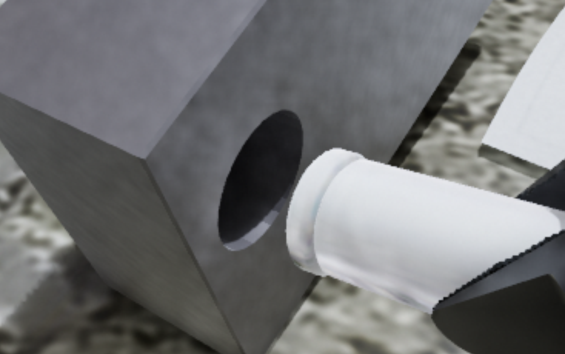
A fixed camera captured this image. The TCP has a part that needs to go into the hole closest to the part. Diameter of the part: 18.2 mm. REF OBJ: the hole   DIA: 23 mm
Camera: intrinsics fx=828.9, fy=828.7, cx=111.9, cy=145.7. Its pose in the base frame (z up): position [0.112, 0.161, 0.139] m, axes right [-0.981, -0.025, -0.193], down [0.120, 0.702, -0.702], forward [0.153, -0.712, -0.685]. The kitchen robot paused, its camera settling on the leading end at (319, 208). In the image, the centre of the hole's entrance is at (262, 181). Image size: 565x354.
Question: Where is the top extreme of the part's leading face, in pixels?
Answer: (340, 149)
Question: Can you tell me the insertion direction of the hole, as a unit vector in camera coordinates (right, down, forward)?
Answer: [-0.74, -0.35, 0.57]
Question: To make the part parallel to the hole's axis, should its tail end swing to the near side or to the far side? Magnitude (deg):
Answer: far side, 8°
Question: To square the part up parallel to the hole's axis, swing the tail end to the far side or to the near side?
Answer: far side
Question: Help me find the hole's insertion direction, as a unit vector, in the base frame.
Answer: [0.77, -0.63, 0.00]
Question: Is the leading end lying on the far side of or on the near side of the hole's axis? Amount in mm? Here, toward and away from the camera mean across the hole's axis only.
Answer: far side, 0.3 mm
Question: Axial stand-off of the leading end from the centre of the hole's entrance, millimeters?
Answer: 9.8 mm
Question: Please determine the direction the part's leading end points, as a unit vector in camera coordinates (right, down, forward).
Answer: [-0.70, -0.23, 0.67]
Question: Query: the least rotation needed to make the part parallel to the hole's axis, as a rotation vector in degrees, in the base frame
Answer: [-6, -7, 0]
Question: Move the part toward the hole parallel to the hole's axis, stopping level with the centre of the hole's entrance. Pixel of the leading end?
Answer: (262, 183)
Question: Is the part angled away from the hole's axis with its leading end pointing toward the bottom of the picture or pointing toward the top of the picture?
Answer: down
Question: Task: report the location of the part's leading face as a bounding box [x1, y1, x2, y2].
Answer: [283, 147, 352, 268]
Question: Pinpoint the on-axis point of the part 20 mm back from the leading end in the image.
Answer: (454, 252)
